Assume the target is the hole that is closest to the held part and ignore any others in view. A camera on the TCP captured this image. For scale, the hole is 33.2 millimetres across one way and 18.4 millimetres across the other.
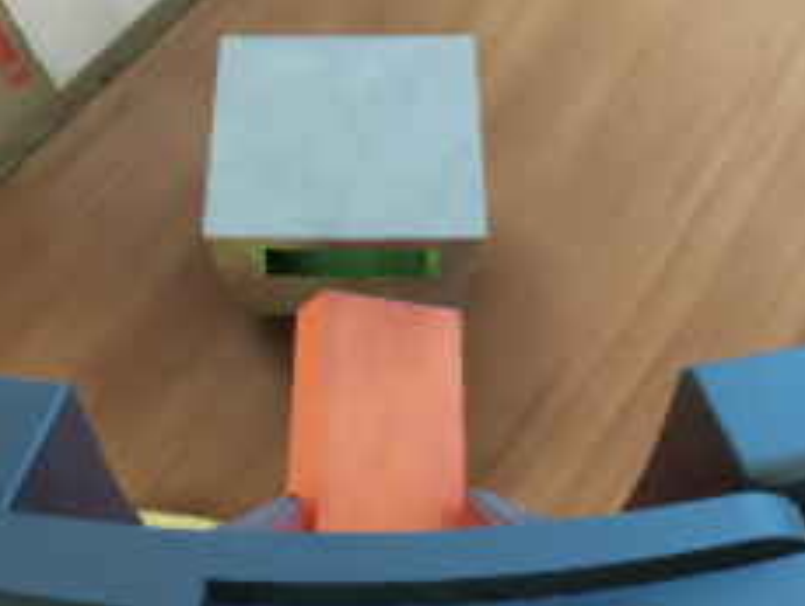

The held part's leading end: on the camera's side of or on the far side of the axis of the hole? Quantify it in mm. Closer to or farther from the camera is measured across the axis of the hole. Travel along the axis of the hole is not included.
Unclear from this view: somewhere between 2 mm to the camera's side and 9 mm to the far side. I'd look again from closer, or from another side.
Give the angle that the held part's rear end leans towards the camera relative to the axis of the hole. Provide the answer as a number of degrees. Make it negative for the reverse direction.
5
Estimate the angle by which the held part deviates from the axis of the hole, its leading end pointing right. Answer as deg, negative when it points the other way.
1
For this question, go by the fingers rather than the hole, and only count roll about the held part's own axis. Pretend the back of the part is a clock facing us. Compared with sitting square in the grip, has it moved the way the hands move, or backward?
It has moved the way the hands move, 28°.
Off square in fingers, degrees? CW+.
+28°
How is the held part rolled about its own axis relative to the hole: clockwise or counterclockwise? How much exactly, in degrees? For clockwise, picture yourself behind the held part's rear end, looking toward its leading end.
clockwise, 26°
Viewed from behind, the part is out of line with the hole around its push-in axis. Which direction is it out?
Clockwise
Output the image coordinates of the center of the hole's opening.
(345, 264)
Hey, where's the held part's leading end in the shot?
(379, 310)
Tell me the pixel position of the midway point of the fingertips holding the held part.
(379, 511)
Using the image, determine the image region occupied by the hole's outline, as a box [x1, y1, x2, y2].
[255, 248, 435, 276]
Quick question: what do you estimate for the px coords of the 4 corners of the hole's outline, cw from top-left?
(255, 248), (435, 249), (428, 276), (264, 275)
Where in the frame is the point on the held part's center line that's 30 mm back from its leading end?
(377, 463)
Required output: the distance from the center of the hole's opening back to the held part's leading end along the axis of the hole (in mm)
9 mm
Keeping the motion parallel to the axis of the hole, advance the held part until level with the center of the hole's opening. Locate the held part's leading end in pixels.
(378, 264)
